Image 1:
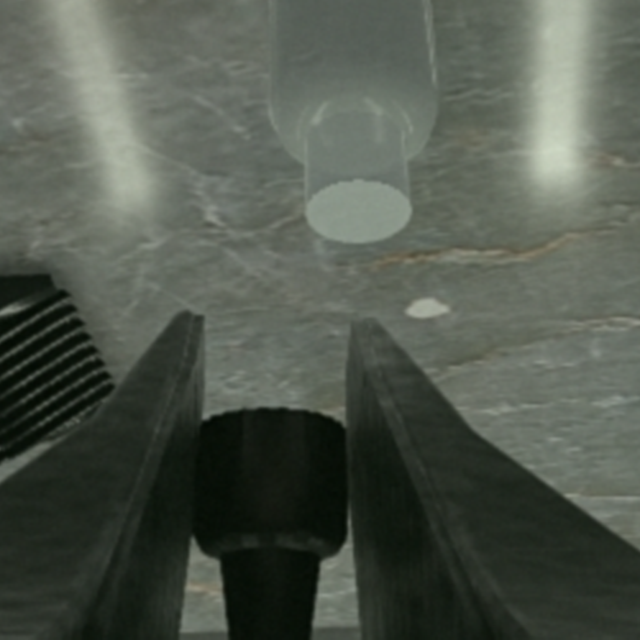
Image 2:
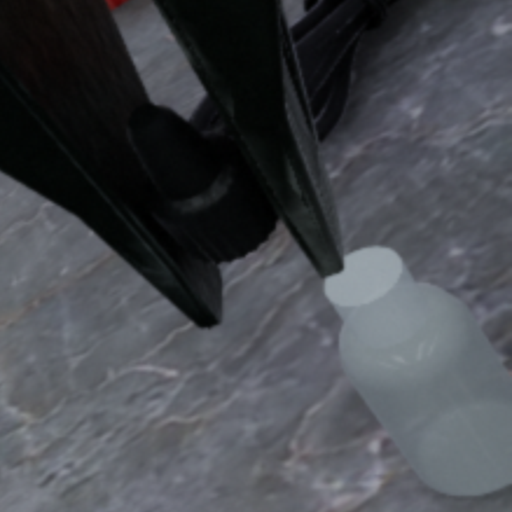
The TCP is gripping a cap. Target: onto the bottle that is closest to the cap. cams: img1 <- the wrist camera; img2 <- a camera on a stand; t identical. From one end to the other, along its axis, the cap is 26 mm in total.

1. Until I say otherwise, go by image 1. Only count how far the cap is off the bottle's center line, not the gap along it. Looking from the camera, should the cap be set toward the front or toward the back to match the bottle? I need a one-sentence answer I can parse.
It should be set toward the front.
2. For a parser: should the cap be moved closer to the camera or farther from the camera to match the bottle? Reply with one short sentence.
It should be moved closer to the camera.
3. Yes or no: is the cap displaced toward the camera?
No
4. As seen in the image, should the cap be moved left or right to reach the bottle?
Right
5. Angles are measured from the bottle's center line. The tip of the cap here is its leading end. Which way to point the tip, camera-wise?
Away from the camera.
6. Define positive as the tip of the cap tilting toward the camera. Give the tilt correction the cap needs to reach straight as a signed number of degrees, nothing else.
-11
